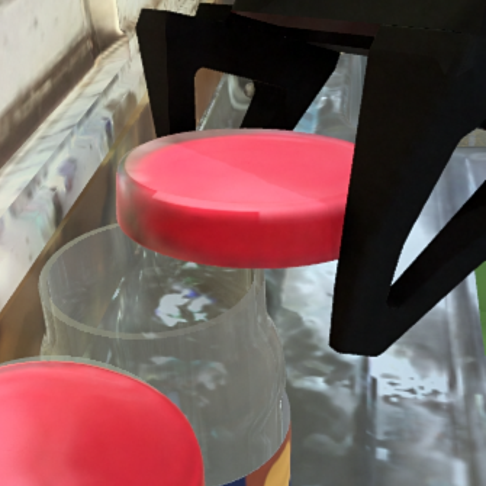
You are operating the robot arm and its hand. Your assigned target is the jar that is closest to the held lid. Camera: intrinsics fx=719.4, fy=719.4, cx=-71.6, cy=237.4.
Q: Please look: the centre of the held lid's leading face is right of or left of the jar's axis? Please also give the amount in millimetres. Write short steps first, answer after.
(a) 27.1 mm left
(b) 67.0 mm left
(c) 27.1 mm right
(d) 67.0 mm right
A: Bottom at (241,215), jar at (145,271)
Gap along the axis ≈ 13.1 mm
Pushed straight on, it lands at (243,254)
Its miss has a component of 98.4 px right
Scale that way ≈ 3.63 px/mm
Offset = 98.4 / 3.63 = 27.1 mm
Final answer: c
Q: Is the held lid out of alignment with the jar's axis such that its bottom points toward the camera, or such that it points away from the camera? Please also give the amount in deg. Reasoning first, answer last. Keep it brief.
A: If it were straight, the held lid would be seen about 61° from end-on
It's seen about 68° from end-on
Its back end leans 68 - 61 = 7° away from the camera, so its bottom points toward the camera
Final answer: toward, 7 degrees
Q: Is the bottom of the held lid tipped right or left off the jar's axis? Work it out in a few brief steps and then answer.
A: Bottom at (241,215)
10 mm back along its center line: (243,182)
If it were straight, that would be at (240,184)
The difference has a component of 3.4 px right
At about 3.95 px/mm, that's 3.4 / 3.95 = 0.9 mm
Its back end leans asin(0.9 / 10) = 5° that way, so its bottom points left
Final answer: left
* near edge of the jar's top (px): (144,339)
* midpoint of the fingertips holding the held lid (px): (256,293)
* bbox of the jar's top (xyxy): [38, 217, 265, 338]
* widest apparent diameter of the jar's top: 226 px
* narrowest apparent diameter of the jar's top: 120 px
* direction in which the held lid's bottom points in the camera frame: [0.12, 0.92, 0.38]
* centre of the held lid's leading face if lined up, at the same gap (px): (141,233)
